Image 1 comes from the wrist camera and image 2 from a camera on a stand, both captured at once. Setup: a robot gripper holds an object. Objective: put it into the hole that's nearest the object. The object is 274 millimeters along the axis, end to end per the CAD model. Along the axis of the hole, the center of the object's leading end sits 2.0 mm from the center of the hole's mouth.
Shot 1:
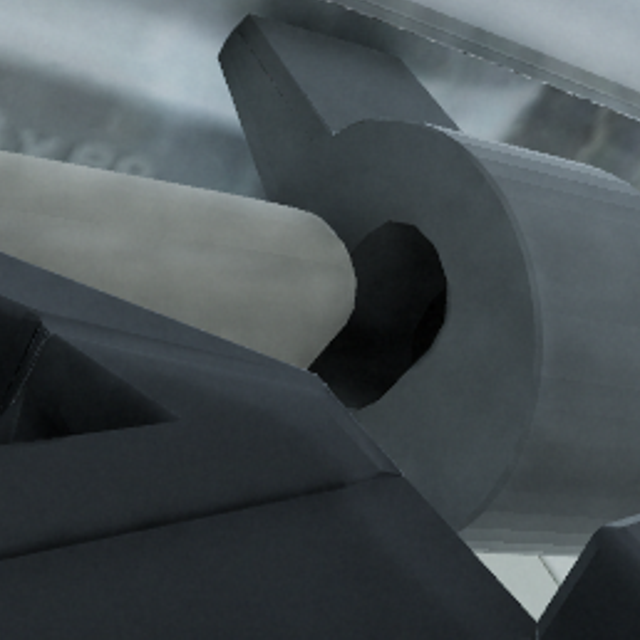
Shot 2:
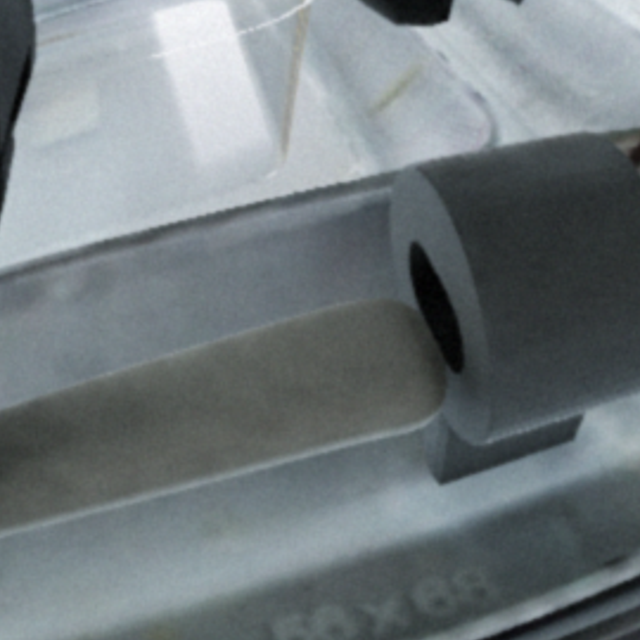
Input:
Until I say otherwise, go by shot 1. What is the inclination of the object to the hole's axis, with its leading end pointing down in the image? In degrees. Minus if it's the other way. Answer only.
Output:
0
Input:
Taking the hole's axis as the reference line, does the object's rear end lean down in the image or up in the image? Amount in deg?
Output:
0°
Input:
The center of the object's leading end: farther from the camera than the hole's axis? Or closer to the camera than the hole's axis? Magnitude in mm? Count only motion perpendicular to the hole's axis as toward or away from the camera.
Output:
7.3 mm farther
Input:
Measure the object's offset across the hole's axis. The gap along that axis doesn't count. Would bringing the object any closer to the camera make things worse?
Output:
No
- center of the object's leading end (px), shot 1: [318, 308]
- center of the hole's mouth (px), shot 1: [370, 316]
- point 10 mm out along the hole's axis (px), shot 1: [309, 307]
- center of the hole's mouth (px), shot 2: [434, 306]
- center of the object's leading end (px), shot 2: [434, 350]
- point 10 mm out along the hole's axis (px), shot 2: [379, 321]
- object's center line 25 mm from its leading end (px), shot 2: [294, 391]
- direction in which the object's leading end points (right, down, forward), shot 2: [0.92, -0.28, 0.26]
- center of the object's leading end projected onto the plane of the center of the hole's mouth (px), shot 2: [445, 347]
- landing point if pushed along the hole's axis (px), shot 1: [330, 310]
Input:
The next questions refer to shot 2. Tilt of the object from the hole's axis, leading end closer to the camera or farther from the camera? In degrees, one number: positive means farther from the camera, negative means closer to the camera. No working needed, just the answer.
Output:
0
